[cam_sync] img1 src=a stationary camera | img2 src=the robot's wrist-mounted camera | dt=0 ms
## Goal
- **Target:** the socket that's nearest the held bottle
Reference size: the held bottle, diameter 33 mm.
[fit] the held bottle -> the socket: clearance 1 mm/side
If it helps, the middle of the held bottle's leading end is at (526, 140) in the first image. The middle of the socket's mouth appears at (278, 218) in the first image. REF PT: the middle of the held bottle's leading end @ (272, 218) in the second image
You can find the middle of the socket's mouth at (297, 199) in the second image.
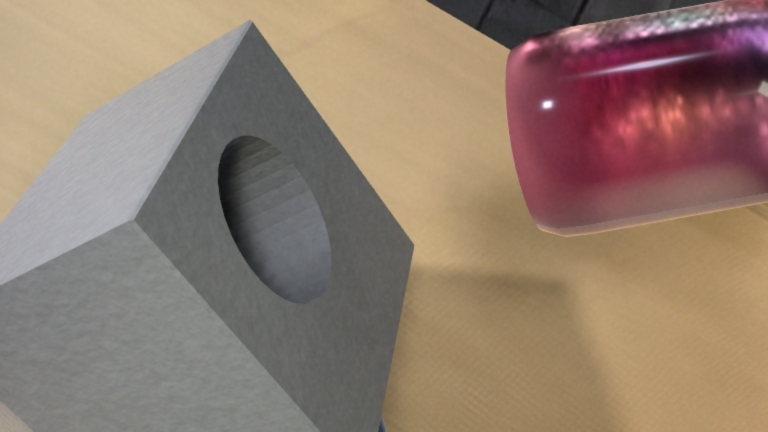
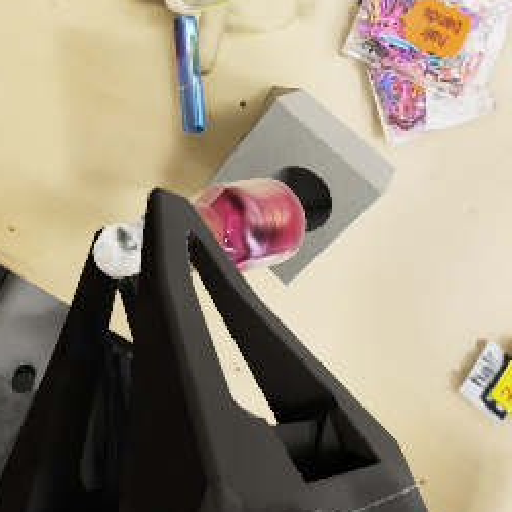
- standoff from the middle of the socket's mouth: 0.053 m
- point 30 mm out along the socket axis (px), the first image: (408, 157)
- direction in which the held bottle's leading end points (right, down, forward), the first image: [-0.93, 0.15, 0.34]
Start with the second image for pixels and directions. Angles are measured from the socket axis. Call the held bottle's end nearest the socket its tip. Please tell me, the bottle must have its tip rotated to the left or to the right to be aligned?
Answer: To the left.
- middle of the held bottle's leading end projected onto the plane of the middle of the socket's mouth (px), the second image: (308, 184)
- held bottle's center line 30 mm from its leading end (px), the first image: (718, 106)
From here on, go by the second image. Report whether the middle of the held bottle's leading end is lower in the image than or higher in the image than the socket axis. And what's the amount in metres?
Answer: higher, 0.009 m
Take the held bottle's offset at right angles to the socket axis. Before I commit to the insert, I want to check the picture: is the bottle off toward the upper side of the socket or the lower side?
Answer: It's off toward the upper side in the picture.
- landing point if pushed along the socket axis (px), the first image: (269, 255)
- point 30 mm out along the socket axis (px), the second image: (278, 218)
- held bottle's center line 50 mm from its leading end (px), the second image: (199, 233)
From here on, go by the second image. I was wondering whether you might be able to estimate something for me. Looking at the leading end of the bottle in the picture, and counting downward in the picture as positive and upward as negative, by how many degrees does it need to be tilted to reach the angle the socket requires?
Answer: -11°
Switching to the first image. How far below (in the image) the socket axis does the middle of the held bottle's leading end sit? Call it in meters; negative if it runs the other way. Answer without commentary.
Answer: 0.006
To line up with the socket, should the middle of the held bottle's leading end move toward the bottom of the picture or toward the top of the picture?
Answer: up
